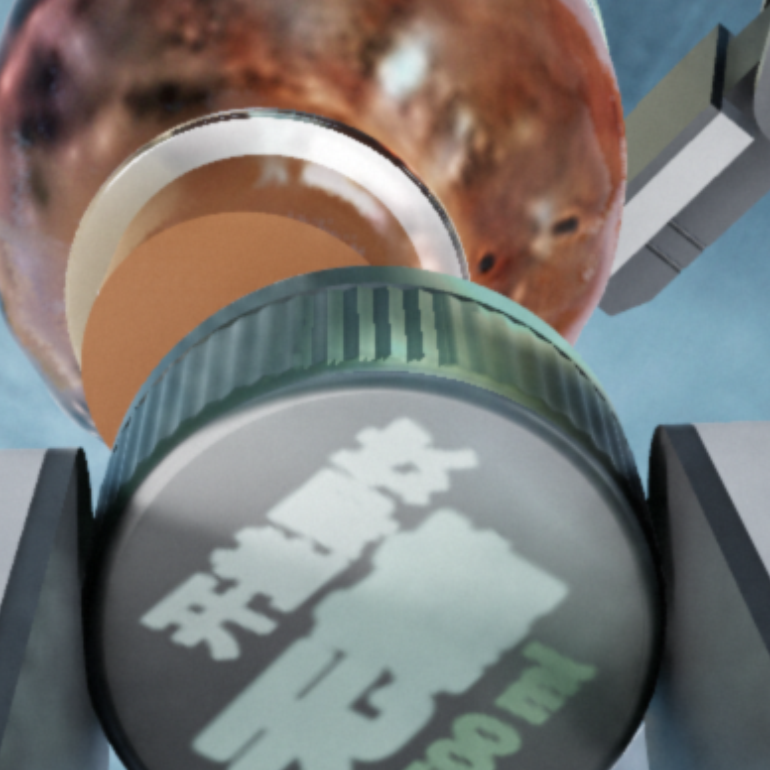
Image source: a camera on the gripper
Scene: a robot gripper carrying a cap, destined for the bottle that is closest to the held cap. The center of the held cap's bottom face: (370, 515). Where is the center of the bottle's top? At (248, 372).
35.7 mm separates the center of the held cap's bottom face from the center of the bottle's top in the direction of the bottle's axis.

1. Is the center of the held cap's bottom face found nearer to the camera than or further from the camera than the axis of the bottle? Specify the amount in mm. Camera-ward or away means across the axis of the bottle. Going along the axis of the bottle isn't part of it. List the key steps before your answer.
Leading end at (370, 515), bottle at (248, 372)
Gap along the axis ≈ 35.7 mm
Pushed straight on, it lands at (381, 301)
Its miss has a component of 87.2 px nearer to the camera
Scale that way ≈ 12.57 px/mm
Offset = 87.2 / 12.57 = 6.9 mm
Final answer: 6.9 mm nearer
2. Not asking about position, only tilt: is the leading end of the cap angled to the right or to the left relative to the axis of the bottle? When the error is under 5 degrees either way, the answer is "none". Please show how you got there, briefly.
Leading end at (370, 515)
10 mm back along its center line: (378, 594)
If it were straight, that would be at (366, 597)
The difference has a component of 11.5 px to the right
At about 18.7 px/mm, that's 11.5 / 18.7 = 0.6 mm
Its tail end leans asin(0.6 / 10) = 3° that way, so its leading end points to the left
Final answer: none
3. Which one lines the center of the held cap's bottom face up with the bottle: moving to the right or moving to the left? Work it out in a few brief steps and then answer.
Leading end at (370, 515), bottle at (248, 372)
Gap along the axis ≈ 35.7 mm
Pushed straight on, it lands at (381, 301)
Its miss has a component of 122.3 px to the right
Scale that way ≈ 13.51 px/mm
Offset = 122.3 / 13.51 = 9.1 mm
Final answer: Left
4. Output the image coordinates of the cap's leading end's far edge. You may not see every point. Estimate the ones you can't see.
(337, 745)
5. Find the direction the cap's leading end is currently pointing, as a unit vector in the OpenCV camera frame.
[-0.05, -0.34, 0.94]
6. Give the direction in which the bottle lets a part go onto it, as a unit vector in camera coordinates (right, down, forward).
[0.01, -0.36, 0.93]
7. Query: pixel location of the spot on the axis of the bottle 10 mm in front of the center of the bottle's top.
(238, 425)
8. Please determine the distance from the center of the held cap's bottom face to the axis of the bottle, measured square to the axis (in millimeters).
11.4
